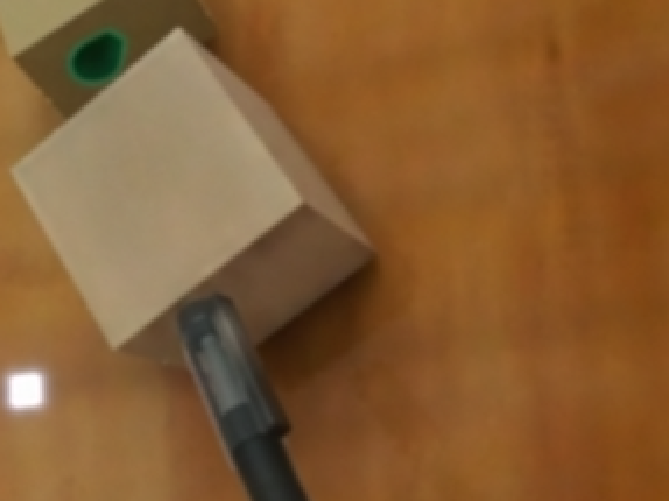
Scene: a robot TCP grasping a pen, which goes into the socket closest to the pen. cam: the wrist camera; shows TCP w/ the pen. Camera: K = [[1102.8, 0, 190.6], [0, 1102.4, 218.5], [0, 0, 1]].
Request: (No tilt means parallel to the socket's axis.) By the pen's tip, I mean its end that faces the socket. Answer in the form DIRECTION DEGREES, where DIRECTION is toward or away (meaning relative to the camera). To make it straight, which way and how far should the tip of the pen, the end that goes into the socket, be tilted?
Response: toward 2

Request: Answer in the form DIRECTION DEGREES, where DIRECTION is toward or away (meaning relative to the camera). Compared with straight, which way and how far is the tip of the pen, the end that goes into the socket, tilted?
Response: away 2

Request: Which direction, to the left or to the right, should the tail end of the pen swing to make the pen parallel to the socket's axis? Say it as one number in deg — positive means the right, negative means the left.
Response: -1

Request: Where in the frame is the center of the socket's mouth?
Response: (98, 57)

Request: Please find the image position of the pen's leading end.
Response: (201, 311)

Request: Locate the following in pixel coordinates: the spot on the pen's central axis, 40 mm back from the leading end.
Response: (261, 447)

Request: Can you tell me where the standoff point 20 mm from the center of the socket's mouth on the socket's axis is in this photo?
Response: (115, 98)

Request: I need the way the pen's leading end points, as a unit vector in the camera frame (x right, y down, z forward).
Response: [-0.30, -0.63, 0.72]

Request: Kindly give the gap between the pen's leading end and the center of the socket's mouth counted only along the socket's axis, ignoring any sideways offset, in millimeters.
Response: 101.6 mm

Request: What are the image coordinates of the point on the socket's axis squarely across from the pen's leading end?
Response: (200, 310)

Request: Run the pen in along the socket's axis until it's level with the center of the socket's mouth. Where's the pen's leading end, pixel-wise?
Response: (99, 58)

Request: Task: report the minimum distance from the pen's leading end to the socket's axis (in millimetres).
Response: 0.4 mm
